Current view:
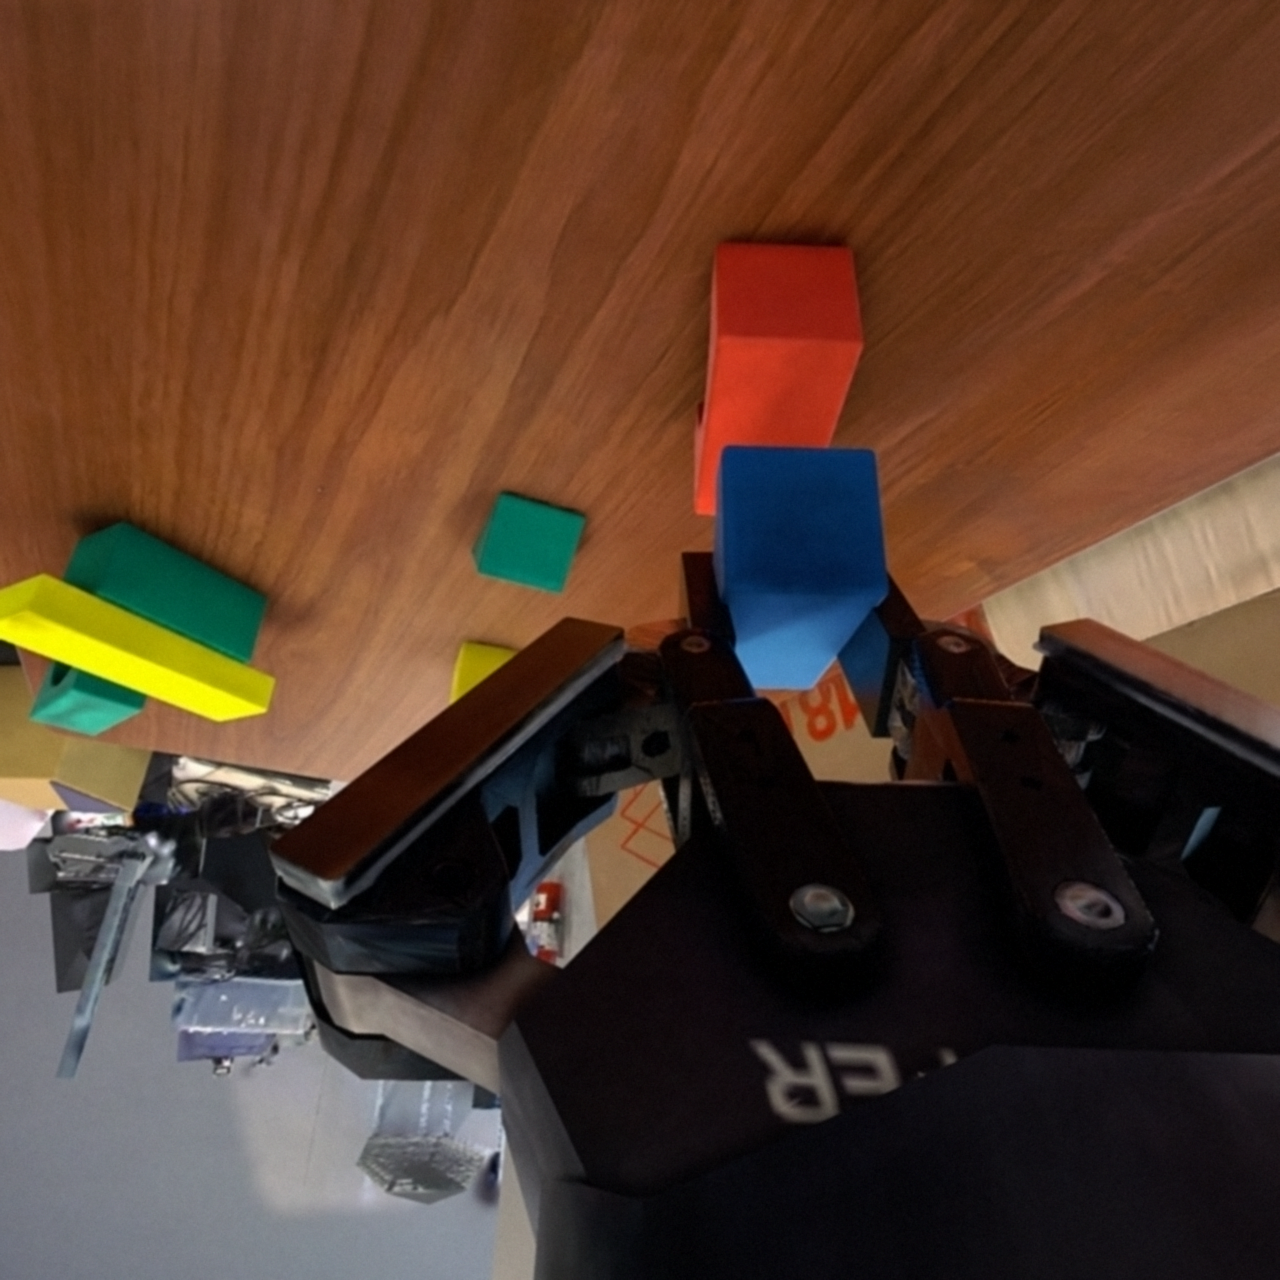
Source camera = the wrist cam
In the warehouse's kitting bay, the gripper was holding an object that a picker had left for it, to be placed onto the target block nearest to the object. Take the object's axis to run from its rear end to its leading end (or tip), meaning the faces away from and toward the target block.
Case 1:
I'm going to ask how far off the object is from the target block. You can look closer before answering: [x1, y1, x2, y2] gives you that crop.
[480, 240, 1050, 810]
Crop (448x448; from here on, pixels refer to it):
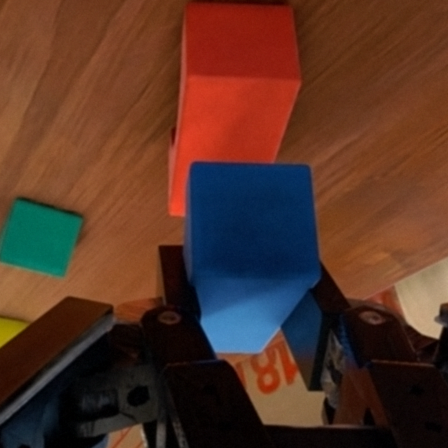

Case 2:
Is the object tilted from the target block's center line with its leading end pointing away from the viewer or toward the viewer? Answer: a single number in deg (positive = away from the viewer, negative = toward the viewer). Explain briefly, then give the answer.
Leading end at [228, 221]
20 mm back along its center line: [231, 288]
If it were straight, that would be at [231, 284]
The difference has a component of 4.4 px away from the viewer
At about 1.82 px/mm, that's 4.4 / 1.82 = 2.4 mm
Its rear end leans asin(2.4 / 20) = 7° that way, so its leading end points toward the viewer
Answer: -7

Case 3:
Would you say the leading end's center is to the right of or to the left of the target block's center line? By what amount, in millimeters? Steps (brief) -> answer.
Leading end at [228, 221], target block at [225, 159]
Gap along the axis ≈ 22.4 mm
Pushed straight on, it lands at [225, 158]
Its miss has a component of 0.3 px to the left
Scale that way ≈ 3.44 px/mm
Offset = 0.3 / 3.44 = 0.1 mm
Answer: Left, 0.1 mm

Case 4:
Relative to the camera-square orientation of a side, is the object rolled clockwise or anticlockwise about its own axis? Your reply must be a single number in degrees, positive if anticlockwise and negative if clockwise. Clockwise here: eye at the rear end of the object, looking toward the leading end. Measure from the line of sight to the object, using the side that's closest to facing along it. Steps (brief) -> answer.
Across its leading end, its midline runs from [177, 220] to [279, 222]
Square to the camera, that would run from [177, 225] to [280, 218]
So it's rolled about 11° clockwise
Answer: -11

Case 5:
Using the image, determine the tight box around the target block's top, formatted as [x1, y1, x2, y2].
[167, 77, 303, 220]

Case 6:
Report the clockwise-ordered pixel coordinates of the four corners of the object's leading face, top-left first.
[190, 158], [312, 162], [255, 266], [167, 264]

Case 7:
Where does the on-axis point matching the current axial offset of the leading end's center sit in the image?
[228, 222]

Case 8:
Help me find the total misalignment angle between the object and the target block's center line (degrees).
7 deg

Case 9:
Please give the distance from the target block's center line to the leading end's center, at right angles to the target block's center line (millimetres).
0.3 mm
